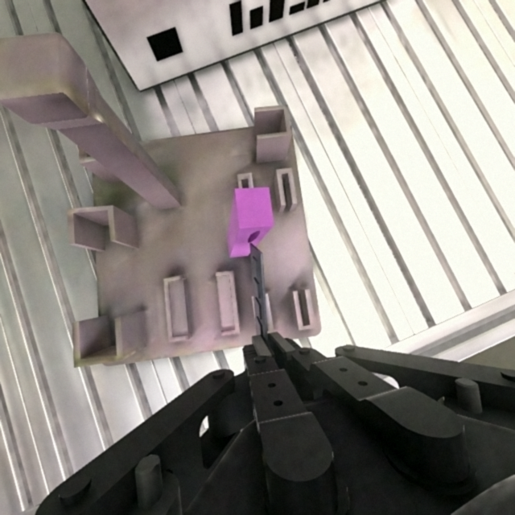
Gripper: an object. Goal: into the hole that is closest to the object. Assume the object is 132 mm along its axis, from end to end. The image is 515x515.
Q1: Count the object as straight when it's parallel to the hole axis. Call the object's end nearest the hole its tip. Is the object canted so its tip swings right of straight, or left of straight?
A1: Right
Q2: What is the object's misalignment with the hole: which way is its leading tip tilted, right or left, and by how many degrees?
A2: Right, 3 degrees
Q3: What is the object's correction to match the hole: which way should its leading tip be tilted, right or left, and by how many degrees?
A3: Left, 3 degrees
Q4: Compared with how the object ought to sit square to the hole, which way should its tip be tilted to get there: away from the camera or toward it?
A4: Away from the camera
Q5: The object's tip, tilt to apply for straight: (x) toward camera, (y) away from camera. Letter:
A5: y
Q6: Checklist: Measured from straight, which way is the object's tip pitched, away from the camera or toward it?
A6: The tip is pitched 22° toward the camera.
